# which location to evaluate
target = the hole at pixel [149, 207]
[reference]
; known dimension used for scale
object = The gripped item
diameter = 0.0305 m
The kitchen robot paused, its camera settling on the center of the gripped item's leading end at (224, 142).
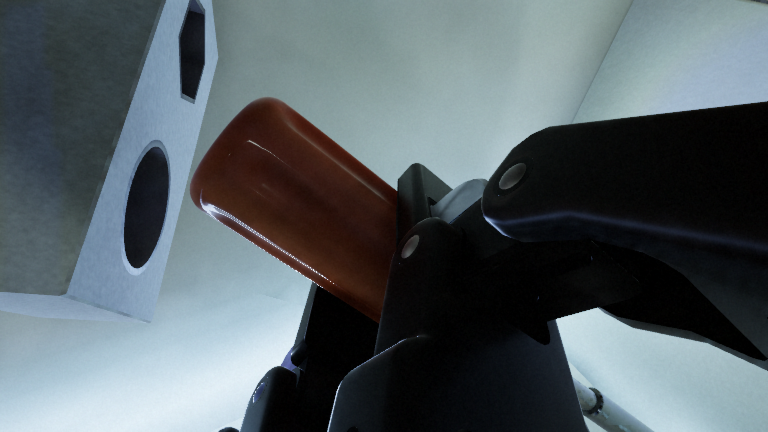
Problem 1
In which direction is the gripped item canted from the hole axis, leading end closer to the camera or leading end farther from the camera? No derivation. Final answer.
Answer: closer

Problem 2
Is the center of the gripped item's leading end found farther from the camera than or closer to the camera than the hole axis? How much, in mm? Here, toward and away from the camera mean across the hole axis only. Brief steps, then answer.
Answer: Leading end at (224, 142), hole at (149, 207)
Gap along the axis ≈ 18.6 mm
Pushed straight in, it lands at (130, 124)
Its miss has a component of 30.8 px closer to the camera
Scale that way ≈ 1.51 px/mm
Offset = 30.8 / 1.51 = 20.4 mm
Answer: closer, 20.4 mm

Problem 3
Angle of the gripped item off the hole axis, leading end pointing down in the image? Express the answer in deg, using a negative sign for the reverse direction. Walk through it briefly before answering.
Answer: Leading end at (224, 142)
50 mm back along its center line: (394, 262)
If it were straight, that would be at (429, 180)
The difference has a component of 86.9 px down in the image
At about 3.82 px/mm, that's 86.9 / 3.82 = 22.7 mm
Its tail end leans asin(22.7 / 50) = 27° that way, so its leading end points up in the image
Answer: -27

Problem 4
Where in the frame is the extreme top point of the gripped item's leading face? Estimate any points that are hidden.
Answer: (262, 94)

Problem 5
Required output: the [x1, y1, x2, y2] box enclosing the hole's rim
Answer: [123, 146, 168, 268]

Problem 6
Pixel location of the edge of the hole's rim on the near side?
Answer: (125, 210)

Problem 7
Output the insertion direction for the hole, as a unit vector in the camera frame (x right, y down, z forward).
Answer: [-0.95, -0.14, -0.28]

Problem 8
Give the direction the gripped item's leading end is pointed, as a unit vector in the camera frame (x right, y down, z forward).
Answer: [-0.77, -0.58, -0.28]
